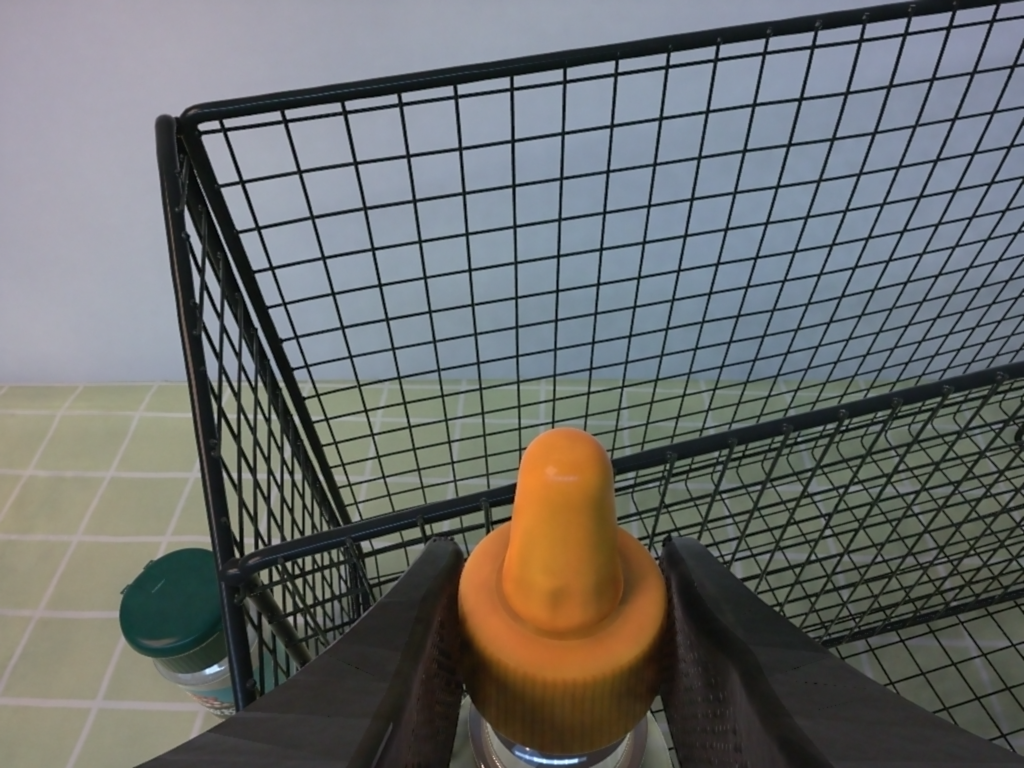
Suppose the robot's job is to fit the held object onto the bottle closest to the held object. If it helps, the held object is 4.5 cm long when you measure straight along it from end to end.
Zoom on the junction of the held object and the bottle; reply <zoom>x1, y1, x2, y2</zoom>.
<zoom>370, 258, 880, 768</zoom>
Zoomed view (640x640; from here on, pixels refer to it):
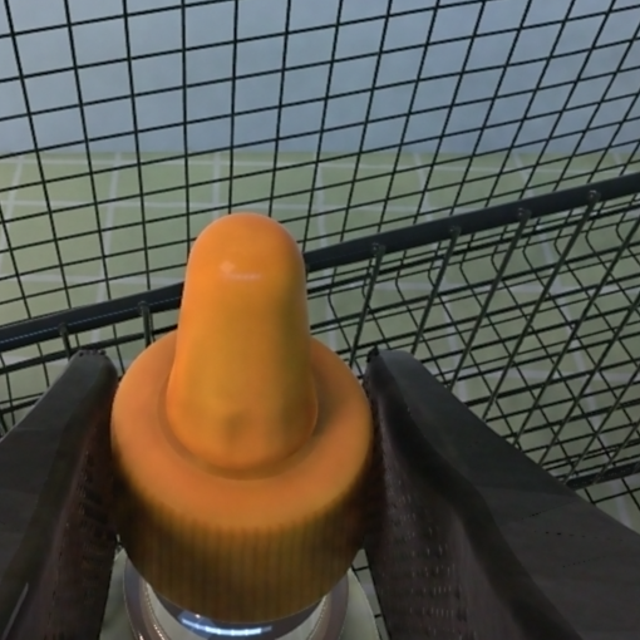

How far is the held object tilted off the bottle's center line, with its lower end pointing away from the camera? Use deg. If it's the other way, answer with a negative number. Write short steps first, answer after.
If it were straight, the held object would be seen about 20° from end-on
It's seen about 33° from end-on
Its upper end leans 33 - 20 = 13° away from the camera, so its lower end points toward the camera
Answer: -13

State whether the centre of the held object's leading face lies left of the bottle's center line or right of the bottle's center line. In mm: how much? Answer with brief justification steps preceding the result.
Lower end at (238, 500), bottle at (235, 568)
Gap along the axis ≈ 18.6 mm
Pushed straight on, it lands at (235, 547)
Its miss has a component of 1.3 px left
Scale that way ≈ 7.1 px/mm
Offset = 1.3 / 7.1 = 0.2 mm
Answer: left, 0.2 mm

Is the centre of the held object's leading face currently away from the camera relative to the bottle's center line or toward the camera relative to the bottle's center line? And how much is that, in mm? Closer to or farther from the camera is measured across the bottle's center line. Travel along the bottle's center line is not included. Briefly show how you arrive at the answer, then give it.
Lower end at (238, 500), bottle at (235, 568)
Gap along the axis ≈ 18.6 mm
Pushed straight on, it lands at (235, 547)
Its miss has a component of 20.4 px away from the camera
Scale that way ≈ 7.45 px/mm
Offset = 20.4 / 7.45 = 2.7 mm
Answer: away, 2.7 mm

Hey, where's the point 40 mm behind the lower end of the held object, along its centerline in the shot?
(245, 265)

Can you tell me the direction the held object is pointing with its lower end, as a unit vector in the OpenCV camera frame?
[0.02, 0.82, 0.58]
